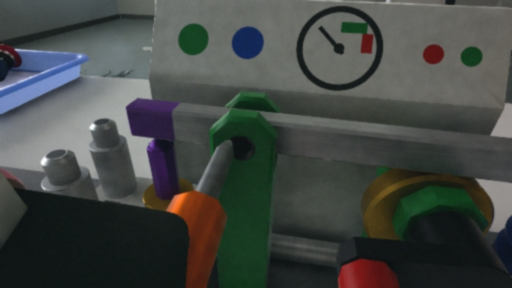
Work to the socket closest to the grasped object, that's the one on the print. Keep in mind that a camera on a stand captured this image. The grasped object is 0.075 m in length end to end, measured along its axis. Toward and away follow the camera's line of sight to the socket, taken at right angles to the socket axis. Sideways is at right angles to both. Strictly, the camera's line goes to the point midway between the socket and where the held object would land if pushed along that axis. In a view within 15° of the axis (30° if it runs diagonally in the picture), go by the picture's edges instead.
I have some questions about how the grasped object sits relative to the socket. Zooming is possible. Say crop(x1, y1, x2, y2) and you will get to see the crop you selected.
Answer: crop(160, 70, 300, 210)
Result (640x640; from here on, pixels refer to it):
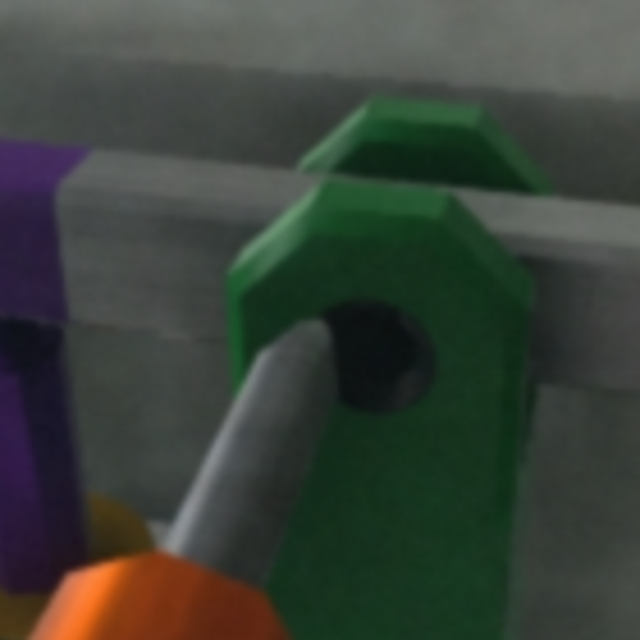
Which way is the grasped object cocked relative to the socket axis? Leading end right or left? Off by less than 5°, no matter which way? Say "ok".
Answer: ok
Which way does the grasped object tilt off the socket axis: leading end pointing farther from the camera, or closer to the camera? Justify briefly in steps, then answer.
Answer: If it were straight, the grasped object would be seen about 34° from end-on
It's seen about 32° from end-on
Its rear end leans 34 - 32 = 2° closer to the camera, so its leading end points farther from the camera
Final answer: farther
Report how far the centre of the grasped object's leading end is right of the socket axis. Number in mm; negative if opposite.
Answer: -4.6
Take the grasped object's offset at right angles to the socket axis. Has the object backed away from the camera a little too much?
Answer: No
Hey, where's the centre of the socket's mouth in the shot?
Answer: (370, 357)
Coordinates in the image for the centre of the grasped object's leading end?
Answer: (314, 335)
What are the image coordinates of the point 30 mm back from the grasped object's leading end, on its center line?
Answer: (193, 614)
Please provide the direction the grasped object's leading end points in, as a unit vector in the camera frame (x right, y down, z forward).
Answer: [0.13, -0.49, 0.86]
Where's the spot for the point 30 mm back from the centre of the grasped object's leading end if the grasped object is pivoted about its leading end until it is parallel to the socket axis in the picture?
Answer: (173, 619)
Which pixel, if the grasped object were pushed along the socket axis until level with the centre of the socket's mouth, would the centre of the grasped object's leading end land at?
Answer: (334, 295)
